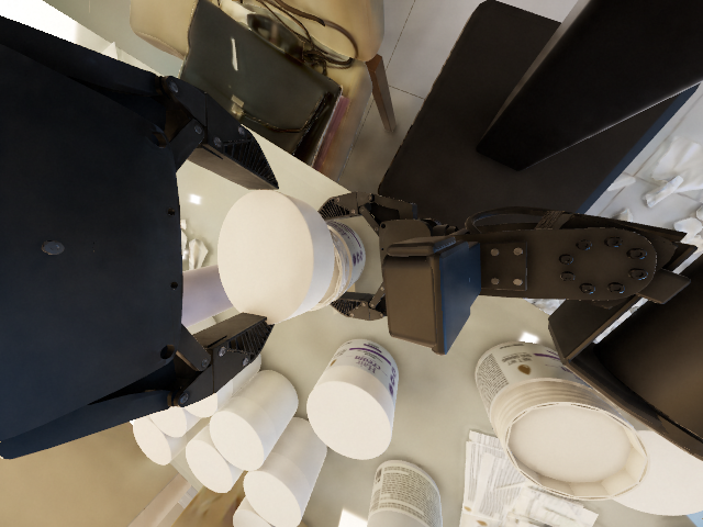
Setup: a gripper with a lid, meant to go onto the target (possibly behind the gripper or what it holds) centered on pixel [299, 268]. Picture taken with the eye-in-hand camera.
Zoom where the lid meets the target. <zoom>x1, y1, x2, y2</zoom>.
<zoom>210, 120, 440, 350</zoom>
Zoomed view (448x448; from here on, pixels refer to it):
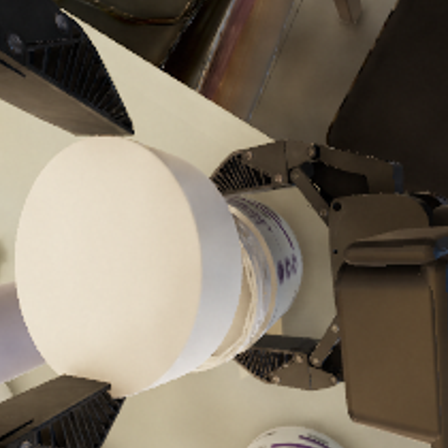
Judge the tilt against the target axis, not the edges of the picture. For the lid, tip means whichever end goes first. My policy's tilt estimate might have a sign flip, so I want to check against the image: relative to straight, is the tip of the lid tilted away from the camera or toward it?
The tip is tilted toward the camera.
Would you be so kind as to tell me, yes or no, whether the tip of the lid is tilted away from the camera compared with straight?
No
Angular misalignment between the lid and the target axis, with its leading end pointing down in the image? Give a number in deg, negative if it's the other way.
10
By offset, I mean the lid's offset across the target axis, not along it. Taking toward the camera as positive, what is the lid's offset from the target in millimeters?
12.2 mm
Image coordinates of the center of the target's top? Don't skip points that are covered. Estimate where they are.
(175, 289)
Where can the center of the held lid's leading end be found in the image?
(144, 267)
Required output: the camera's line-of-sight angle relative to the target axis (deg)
34
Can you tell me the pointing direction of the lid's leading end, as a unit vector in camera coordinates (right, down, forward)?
[0.43, -0.04, 0.90]
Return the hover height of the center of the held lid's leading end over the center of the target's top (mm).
34.9
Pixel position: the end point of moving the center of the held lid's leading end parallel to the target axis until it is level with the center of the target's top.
(184, 256)
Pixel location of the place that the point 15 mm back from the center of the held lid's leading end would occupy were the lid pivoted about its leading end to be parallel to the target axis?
(122, 273)
